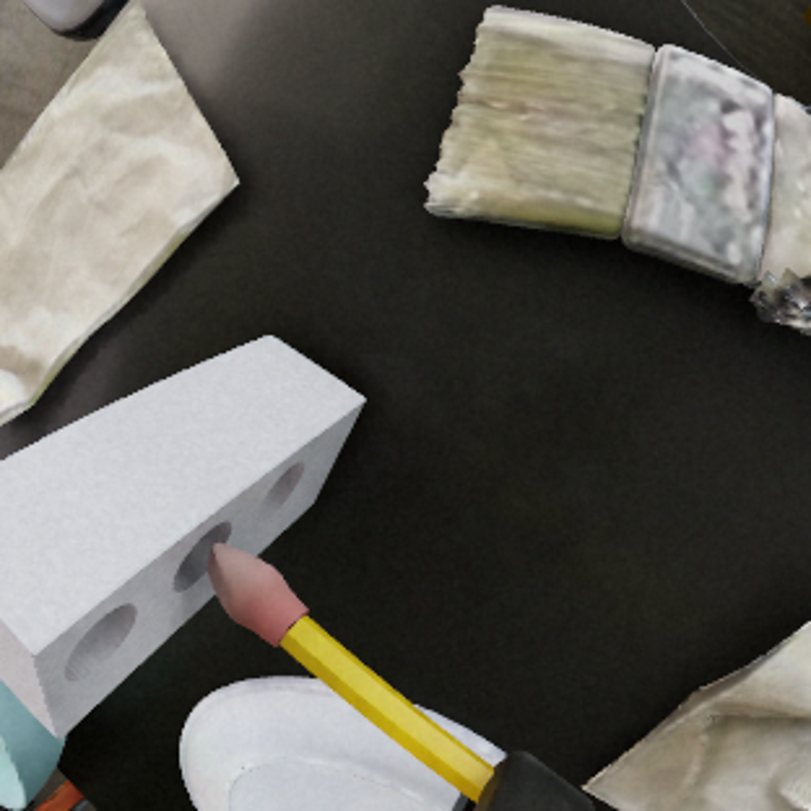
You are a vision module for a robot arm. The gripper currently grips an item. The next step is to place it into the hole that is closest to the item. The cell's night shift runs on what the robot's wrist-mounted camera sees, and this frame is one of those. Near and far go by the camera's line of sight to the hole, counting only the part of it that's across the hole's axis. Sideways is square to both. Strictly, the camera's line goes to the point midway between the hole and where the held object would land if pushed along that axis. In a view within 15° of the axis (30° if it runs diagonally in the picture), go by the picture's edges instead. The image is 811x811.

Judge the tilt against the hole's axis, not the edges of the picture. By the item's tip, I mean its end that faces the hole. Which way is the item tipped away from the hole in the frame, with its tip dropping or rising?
rising

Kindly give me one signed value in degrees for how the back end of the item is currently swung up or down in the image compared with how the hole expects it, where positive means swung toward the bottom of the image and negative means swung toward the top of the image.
+4.1°

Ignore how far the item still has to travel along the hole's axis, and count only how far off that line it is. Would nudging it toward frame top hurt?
Yes

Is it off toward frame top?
Yes

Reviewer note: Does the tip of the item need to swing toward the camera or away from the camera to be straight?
The tip needs to swing 3.2° toward the camera.

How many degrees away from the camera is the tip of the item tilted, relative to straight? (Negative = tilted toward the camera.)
3.2°

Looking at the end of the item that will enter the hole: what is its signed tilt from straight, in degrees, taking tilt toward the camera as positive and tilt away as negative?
-3.2°
